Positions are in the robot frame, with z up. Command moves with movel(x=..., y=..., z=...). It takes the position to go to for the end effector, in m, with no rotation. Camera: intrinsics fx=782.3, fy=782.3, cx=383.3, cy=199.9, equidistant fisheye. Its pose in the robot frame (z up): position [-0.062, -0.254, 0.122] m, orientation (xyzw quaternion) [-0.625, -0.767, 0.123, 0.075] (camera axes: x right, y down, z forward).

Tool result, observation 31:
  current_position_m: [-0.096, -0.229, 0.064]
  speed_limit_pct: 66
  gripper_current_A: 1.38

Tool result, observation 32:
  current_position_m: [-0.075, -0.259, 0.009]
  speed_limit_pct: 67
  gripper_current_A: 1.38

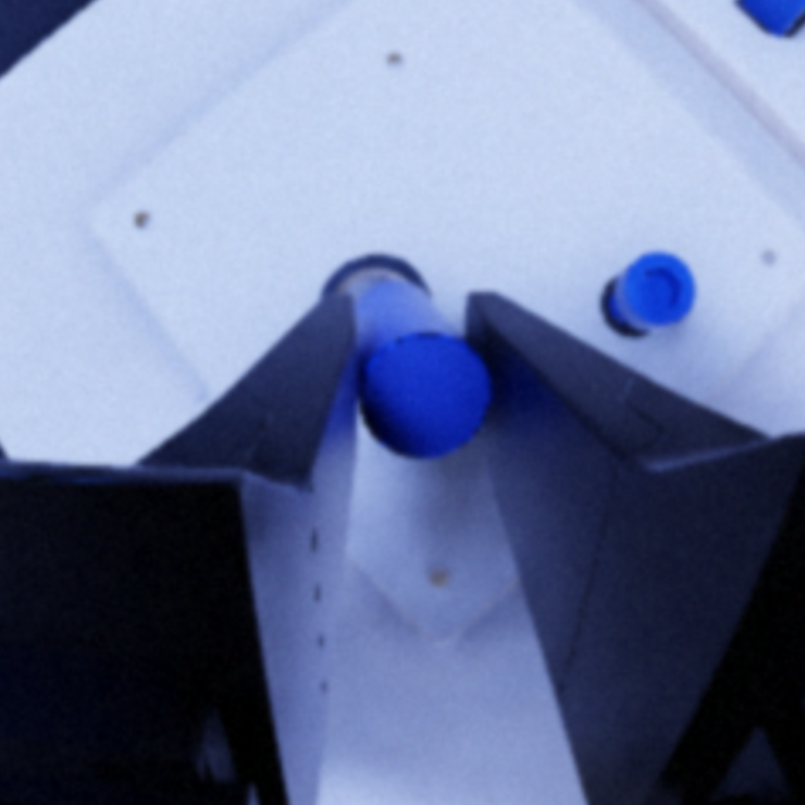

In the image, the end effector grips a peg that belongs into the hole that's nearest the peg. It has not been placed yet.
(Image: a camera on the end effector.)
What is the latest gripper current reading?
1.38 A
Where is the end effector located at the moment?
[-0.075, -0.259, 0.009]
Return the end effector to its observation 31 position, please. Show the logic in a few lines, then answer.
Now at [-0.075, -0.259, 0.009]
Move by [-0.021, 0.030, 0.055]
x: -0.075 - 0.021 = -0.096
y: -0.259 + 0.030 = -0.229
z: 0.009 + 0.055 = 0.064
=> movel(x=-0.096, y=-0.229, z=0.064)
